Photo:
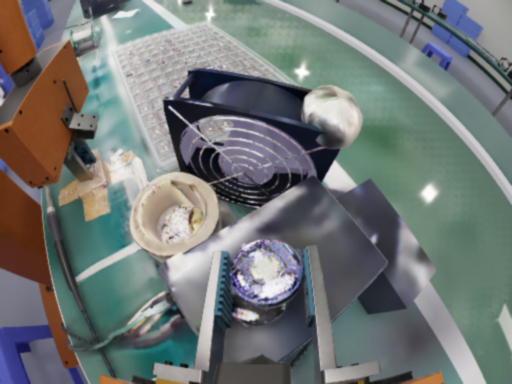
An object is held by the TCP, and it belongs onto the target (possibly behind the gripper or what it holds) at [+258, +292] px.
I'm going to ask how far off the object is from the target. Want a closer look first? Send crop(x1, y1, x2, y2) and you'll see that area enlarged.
crop(190, 210, 320, 340)
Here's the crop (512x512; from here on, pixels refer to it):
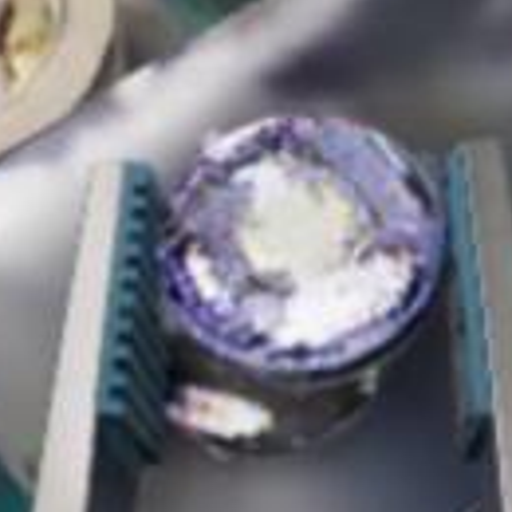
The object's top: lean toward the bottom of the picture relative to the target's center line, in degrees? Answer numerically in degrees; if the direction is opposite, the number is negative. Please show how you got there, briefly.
Leading end at (303, 256)
10 mm back along its center line: (298, 233)
If it were straight, that would be at (312, 244)
The difference has a component of 11.8 px toward the top of the picture
At about 6.39 px/mm, that's 11.8 / 6.39 = 1.8 mm
Its top leans asin(1.8 / 10) = 10° that way, so its leading end points toward the bottom of the picture
Final answer: -10
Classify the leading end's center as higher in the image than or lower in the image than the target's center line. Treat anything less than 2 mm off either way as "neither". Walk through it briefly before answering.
Leading end at (303, 256), target at (267, 323)
Gap along the axis ≈ 7.6 mm
Pushed straight on, it lands at (297, 264)
Its miss has a component of 59.1 px toward the top of the picture
Scale that way ≈ 5.81 px/mm
Offset = 59.1 / 5.81 = 10.2 mm
Final answer: Higher
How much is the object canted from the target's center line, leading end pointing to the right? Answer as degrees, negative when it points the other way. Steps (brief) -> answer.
Leading end at (303, 256)
10 mm back along its center line: (298, 233)
If it were straight, that would be at (312, 244)
The difference has a component of 13.3 px to the left
At about 6.58 px/mm, that's 13.3 / 6.58 = 2.0 mm
Its top leans asin(2.0 / 10) = 12° that way, so its leading end points to the right
Final answer: +12
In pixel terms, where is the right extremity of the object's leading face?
(443, 244)
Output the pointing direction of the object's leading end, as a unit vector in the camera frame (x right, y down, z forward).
[0.12, 0.65, 0.75]
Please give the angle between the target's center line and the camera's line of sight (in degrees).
8
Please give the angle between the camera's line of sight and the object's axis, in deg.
21
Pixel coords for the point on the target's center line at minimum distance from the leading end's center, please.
(272, 318)
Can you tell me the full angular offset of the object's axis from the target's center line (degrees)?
16
